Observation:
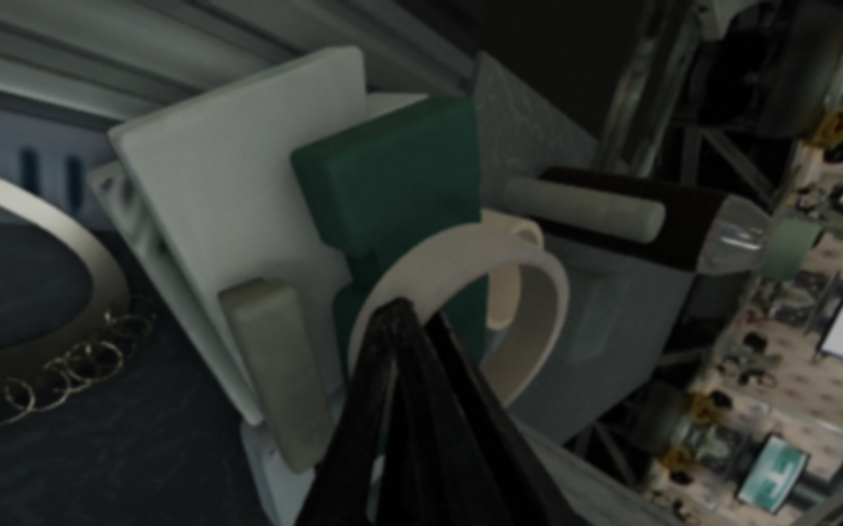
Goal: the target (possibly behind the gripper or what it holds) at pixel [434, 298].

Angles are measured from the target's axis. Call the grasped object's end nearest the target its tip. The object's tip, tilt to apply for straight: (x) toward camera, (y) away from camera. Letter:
x
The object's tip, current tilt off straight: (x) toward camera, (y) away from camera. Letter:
y
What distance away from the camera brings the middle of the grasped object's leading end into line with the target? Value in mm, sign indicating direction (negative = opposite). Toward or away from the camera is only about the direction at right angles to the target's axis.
+19.7
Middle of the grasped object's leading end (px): (450, 327)
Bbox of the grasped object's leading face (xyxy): [348, 222, 530, 412]
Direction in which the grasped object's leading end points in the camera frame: [-0.57, -0.51, 0.64]
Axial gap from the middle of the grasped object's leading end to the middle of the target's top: 29.7 mm
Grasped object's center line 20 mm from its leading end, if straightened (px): (489, 348)
